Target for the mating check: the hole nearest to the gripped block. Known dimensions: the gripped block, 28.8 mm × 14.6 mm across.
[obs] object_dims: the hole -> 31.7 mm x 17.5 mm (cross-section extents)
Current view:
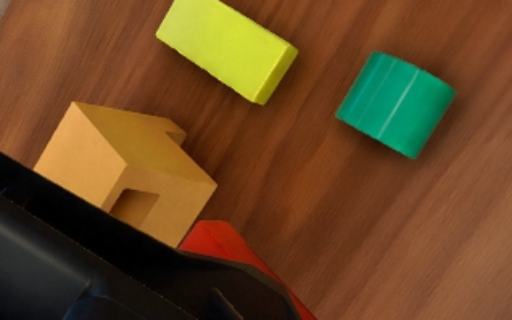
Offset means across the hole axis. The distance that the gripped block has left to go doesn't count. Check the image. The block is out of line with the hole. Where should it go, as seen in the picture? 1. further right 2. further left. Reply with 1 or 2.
2
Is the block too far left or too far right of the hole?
right
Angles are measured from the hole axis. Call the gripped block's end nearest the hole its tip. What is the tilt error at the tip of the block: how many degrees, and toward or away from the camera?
6° toward the camera
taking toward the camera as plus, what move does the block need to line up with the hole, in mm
-8.6 mm
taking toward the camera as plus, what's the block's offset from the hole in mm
+8.6 mm
